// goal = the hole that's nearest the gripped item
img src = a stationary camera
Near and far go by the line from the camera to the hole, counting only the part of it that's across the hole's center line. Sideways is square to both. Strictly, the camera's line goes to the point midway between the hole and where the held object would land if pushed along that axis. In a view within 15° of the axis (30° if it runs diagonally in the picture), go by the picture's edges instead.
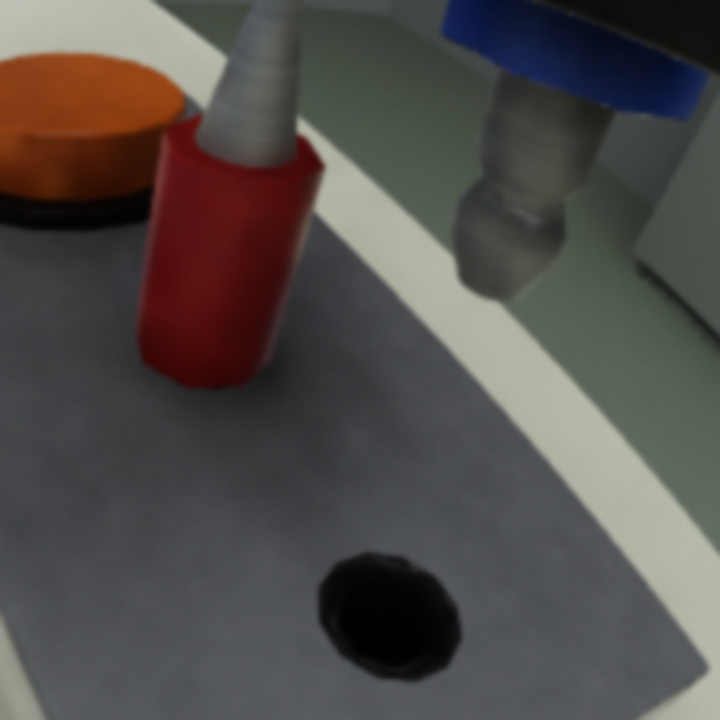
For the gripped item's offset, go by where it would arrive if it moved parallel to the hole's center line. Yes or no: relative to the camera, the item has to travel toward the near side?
Yes

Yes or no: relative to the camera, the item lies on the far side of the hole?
Yes

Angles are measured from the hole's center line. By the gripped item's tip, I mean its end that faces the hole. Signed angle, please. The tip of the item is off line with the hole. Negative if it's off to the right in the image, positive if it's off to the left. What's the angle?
-5°

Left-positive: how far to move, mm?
-5 mm

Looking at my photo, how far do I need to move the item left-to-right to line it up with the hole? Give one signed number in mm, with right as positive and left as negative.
+5 mm
